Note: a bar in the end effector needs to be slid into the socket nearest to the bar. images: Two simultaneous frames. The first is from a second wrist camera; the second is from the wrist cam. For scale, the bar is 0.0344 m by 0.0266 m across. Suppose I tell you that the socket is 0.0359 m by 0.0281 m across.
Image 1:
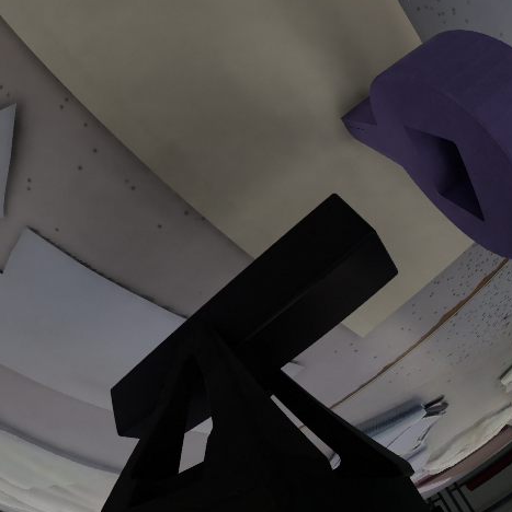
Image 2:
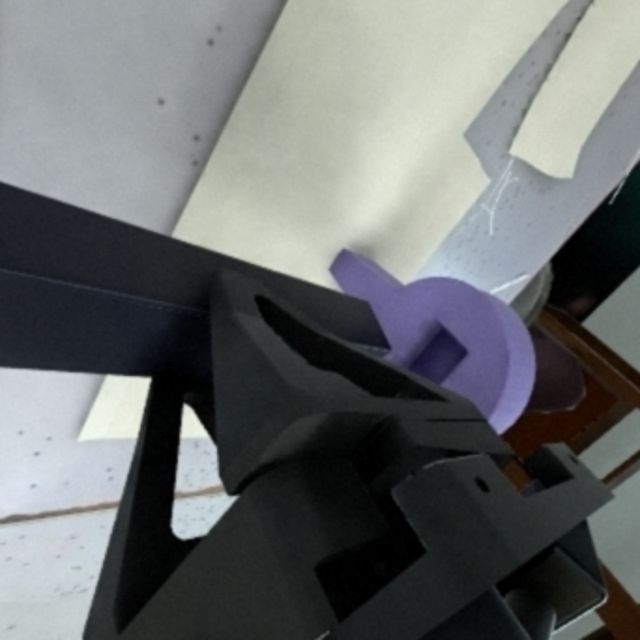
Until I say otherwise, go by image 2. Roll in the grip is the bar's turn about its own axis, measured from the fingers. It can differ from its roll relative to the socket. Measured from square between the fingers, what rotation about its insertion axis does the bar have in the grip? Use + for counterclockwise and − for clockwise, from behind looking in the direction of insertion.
-13°
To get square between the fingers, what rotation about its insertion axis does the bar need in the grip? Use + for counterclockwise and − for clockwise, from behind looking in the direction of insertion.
13°
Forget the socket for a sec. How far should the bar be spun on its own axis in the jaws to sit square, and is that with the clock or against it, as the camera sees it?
13 degrees against the clock
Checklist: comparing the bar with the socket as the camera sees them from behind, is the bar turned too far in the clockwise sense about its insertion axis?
Yes
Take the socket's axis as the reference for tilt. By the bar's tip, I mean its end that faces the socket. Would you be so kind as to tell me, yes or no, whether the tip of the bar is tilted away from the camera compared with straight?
Yes
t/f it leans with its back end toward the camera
true
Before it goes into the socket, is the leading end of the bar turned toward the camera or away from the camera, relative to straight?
away
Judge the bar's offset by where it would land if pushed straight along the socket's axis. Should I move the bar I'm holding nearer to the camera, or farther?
I should move it nearer.
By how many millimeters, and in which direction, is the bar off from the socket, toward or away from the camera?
16.0 mm away from the camera
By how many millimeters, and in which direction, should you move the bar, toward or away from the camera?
16.0 mm toward the camera
